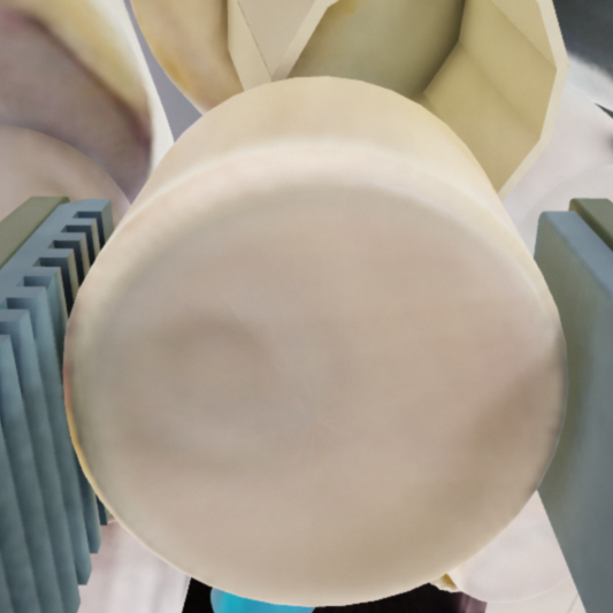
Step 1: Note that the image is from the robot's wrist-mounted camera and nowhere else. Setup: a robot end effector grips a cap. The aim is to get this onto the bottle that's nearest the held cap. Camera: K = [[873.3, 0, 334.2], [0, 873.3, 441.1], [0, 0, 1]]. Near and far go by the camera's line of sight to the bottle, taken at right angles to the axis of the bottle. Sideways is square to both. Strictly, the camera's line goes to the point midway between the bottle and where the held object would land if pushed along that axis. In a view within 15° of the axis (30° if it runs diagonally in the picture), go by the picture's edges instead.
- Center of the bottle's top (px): (420, 112)
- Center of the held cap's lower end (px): (320, 274)
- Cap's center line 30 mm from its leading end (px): (323, 405)
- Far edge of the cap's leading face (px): (397, 419)
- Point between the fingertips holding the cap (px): (321, 325)
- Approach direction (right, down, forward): [-0.24, -0.71, 0.66]
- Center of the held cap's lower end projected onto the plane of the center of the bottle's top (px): (299, 219)
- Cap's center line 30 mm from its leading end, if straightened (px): (401, 482)
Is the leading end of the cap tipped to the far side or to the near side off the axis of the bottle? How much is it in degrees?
Far side, 21°
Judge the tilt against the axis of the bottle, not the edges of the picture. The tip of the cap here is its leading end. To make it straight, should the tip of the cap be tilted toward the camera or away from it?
The tip should be tilted 21° toward the camera.
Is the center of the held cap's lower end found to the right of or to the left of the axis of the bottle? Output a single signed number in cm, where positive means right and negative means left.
-1.73
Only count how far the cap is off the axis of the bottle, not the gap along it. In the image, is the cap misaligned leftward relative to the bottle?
Yes
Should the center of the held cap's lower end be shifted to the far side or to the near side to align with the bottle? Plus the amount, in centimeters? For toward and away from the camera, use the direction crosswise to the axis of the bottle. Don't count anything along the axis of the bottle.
Near side, 0.43 cm
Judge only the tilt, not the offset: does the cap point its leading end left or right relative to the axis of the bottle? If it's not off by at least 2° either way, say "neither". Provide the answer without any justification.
Right
